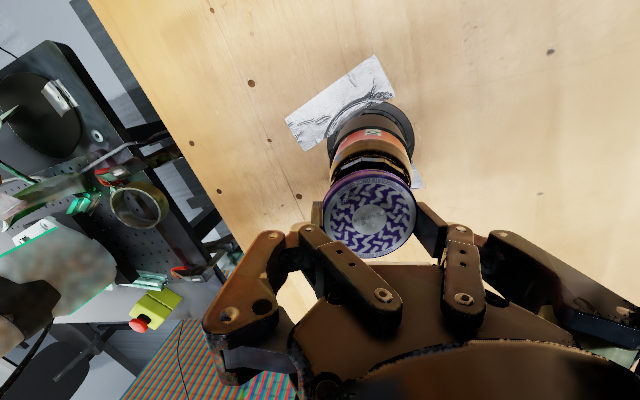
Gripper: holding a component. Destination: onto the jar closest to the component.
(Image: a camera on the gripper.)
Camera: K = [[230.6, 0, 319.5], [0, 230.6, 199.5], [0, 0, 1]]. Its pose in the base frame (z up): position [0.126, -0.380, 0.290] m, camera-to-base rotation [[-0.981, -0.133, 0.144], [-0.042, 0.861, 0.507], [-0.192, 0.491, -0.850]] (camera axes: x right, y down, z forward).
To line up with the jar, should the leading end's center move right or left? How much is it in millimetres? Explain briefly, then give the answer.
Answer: Leading end at (367, 214), jar at (368, 198)
Gap along the axis ≈ 12.9 mm
Pushed straight on, it lands at (367, 205)
Its miss has a component of 1.3 px left
Scale that way ≈ 1.35 px/mm
Offset = 1.3 / 1.35 = 1.0 mm
So: Right, 1.0 mm

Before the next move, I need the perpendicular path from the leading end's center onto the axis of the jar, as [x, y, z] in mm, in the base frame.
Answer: [-0.3, -5.7, 0.0]

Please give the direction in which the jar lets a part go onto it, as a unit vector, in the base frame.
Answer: [0.00, 0.00, -1.00]

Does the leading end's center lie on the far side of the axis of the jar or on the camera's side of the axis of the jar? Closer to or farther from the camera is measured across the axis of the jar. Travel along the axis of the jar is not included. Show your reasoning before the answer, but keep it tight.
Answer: Leading end at (367, 214), jar at (368, 198)
Gap along the axis ≈ 12.9 mm
Pushed straight on, it lands at (367, 205)
Its miss has a component of 6.5 px away from the camera
Scale that way ≈ 1.14 px/mm
Offset = 6.5 / 1.14 = 5.7 mm
So: Far side

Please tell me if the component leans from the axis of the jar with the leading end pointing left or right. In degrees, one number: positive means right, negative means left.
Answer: -11

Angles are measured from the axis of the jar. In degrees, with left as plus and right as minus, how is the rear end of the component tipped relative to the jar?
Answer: -11°

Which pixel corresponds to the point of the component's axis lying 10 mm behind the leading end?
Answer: (369, 221)

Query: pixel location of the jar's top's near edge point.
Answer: (370, 160)

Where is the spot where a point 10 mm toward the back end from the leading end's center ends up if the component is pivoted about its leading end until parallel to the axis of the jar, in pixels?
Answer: (366, 222)
